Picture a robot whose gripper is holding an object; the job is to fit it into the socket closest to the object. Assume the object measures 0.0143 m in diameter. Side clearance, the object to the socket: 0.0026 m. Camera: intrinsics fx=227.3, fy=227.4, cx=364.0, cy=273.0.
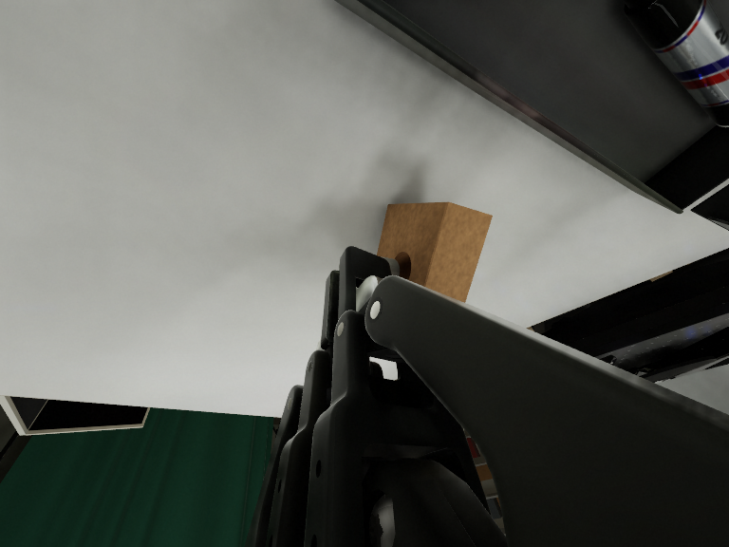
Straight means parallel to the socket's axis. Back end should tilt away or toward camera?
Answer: away
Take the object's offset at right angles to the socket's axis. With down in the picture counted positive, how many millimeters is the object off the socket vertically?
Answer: 1.8 mm
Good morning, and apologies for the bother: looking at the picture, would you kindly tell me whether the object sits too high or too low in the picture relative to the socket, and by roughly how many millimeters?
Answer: Too low, by 1.8 mm
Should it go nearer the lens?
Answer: Yes
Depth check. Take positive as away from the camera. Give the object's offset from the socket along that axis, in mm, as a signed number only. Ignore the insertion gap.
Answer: +3.4
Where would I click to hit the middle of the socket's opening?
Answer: (400, 269)
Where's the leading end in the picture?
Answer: (390, 271)
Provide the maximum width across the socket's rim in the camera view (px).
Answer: 37 px
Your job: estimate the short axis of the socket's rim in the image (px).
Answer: 19 px
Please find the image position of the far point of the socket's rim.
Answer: (391, 268)
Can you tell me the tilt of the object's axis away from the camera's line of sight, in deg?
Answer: 49 deg
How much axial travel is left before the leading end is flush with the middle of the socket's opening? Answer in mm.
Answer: 3.7 mm
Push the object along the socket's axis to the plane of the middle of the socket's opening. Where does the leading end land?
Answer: (396, 272)
